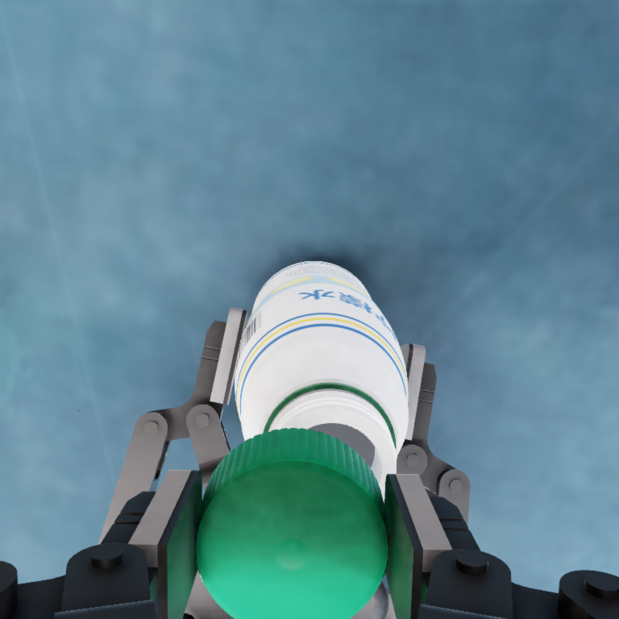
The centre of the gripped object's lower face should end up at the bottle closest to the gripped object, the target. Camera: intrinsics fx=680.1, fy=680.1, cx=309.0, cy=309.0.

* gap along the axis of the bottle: 20 mm
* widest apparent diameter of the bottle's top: 132 px
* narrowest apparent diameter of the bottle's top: 122 px
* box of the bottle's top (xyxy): [265, 407, 396, 531]
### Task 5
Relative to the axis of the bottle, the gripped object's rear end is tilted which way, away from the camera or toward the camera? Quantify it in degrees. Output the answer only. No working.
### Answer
0°
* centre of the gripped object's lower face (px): (293, 512)
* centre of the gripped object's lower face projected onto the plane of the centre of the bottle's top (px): (293, 476)
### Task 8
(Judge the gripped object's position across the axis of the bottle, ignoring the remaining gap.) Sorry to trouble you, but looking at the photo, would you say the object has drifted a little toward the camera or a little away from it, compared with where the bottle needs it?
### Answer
away
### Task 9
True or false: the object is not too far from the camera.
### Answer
False
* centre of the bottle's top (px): (331, 470)
